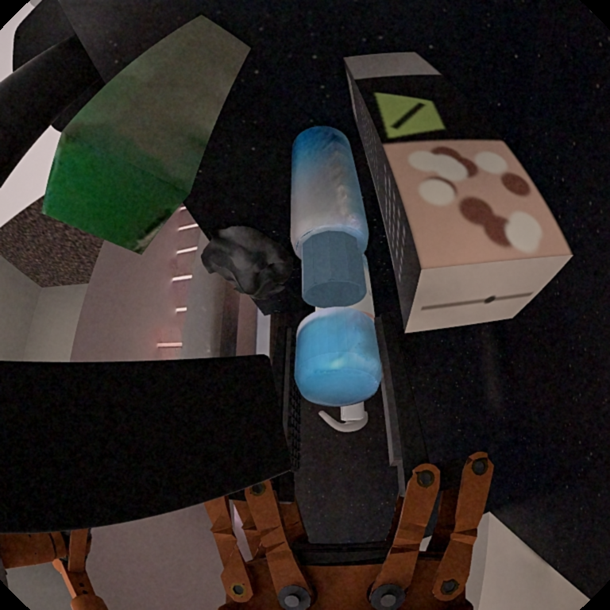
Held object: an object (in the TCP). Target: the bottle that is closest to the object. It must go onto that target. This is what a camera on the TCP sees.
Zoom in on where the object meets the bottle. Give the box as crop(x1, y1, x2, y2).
crop(230, 230, 450, 450)
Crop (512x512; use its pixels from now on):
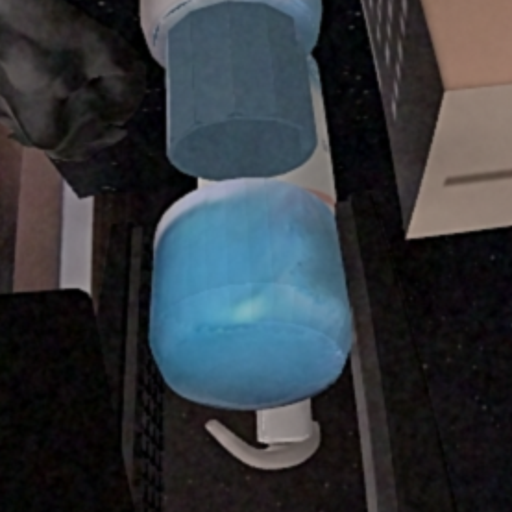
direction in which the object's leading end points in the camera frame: [0.03, -0.69, 0.72]

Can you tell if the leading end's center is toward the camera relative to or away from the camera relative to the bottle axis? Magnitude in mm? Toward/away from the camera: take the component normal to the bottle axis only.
away, 2 mm

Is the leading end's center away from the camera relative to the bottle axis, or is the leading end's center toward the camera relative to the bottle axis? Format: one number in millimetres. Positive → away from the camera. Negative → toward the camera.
2

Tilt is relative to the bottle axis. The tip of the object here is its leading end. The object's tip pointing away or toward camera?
away

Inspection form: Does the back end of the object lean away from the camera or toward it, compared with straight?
The back end leans 22° toward the camera.
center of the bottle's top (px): (242, 152)
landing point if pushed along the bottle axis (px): (241, 157)

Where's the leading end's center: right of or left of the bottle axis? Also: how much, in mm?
0 mm
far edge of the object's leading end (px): (250, 298)
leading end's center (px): (247, 244)
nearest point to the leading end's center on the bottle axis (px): (247, 240)
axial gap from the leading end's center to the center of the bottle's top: 20 mm
